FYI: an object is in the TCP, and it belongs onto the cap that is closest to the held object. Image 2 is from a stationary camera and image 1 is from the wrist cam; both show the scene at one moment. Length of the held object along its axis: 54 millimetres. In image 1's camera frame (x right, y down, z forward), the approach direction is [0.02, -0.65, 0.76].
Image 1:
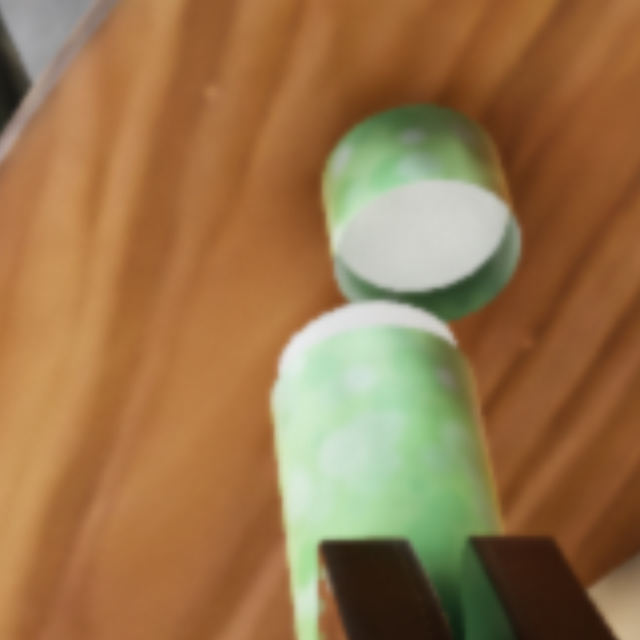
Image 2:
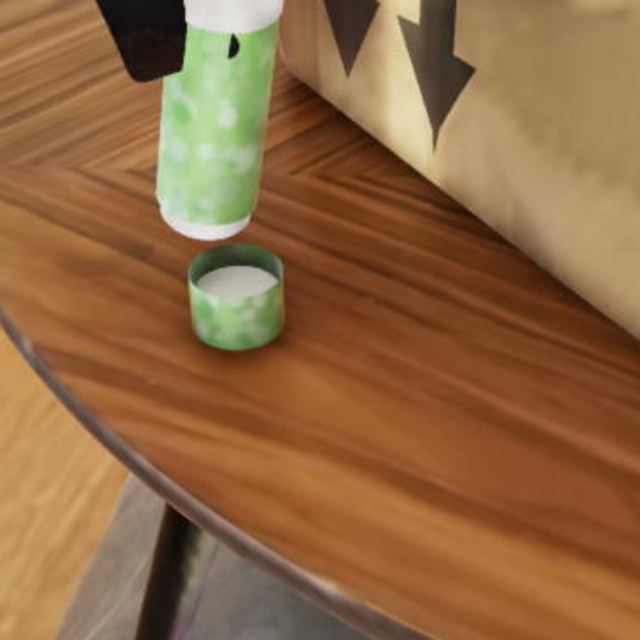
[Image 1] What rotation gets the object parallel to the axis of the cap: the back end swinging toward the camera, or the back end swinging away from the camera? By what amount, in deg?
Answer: 8 deg toward
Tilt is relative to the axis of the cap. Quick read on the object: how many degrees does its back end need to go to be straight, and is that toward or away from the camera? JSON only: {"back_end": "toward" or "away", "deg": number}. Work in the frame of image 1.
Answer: {"back_end": "toward", "deg": 8}
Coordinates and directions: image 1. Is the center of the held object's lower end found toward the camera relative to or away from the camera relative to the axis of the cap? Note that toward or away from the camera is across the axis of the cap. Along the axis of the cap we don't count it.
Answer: Toward
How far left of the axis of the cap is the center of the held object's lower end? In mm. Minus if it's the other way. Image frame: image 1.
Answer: +7.4
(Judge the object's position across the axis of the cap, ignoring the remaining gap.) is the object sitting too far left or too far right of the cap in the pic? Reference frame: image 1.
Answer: too far left
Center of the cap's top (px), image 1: [421, 226]
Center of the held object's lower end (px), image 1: [366, 355]
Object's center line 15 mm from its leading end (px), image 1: [387, 484]
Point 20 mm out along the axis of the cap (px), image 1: [450, 358]
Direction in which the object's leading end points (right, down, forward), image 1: [0.00, -0.74, 0.67]
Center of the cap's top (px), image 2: [237, 289]
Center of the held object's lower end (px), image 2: [205, 216]
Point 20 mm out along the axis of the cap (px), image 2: [232, 204]
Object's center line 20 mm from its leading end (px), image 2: [213, 122]
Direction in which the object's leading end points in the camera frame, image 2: [-0.08, 0.73, 0.68]
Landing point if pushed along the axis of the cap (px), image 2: [212, 313]
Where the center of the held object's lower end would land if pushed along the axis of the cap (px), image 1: [340, 209]
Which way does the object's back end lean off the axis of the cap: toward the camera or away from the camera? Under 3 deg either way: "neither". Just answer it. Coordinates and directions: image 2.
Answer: neither
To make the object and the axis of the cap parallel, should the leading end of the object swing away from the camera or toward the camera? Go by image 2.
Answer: Toward
